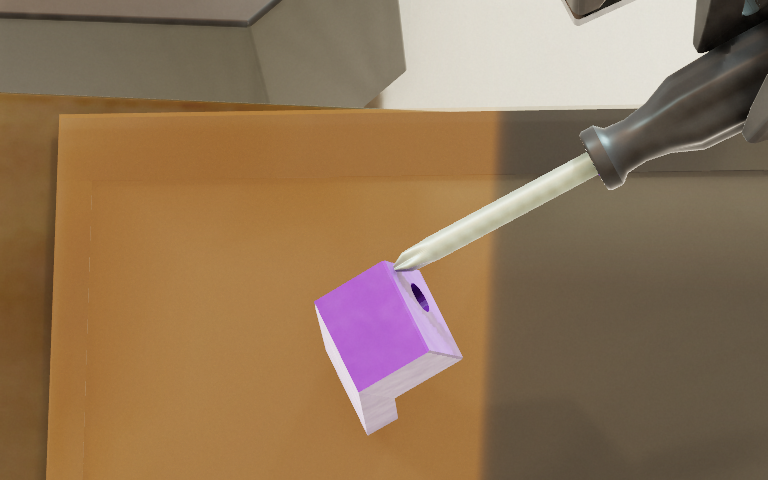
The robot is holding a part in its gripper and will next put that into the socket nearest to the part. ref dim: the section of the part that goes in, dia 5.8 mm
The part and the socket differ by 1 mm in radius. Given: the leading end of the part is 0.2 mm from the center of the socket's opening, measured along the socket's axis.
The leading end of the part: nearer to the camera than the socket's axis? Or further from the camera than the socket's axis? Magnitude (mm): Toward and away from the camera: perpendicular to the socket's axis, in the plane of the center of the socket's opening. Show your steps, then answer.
Leading end at (394, 269), socket at (420, 297)
Gap along the axis ≈ 0.2 mm
Pushed straight in, it lands at (393, 269)
Its miss has a component of 8.5 px nearer to the camera
Scale that way ≈ 1.12 px/mm
Offset = 8.5 / 1.12 = 7.6 mm
Answer: Nearer, 7.6 mm
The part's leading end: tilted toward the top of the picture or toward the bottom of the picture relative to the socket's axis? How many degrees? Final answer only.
Up, 3 deg
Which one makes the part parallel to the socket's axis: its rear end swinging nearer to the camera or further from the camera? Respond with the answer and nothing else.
Nearer
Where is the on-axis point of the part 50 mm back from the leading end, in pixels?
(585, 167)
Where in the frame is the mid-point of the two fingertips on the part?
(742, 87)
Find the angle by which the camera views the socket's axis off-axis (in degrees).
75 deg
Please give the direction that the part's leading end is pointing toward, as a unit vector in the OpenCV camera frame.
[-0.88, 0.47, 0.11]
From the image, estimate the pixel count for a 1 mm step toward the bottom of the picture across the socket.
4.3
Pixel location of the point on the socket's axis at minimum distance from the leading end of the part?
(421, 297)
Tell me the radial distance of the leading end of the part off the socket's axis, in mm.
11.6 mm
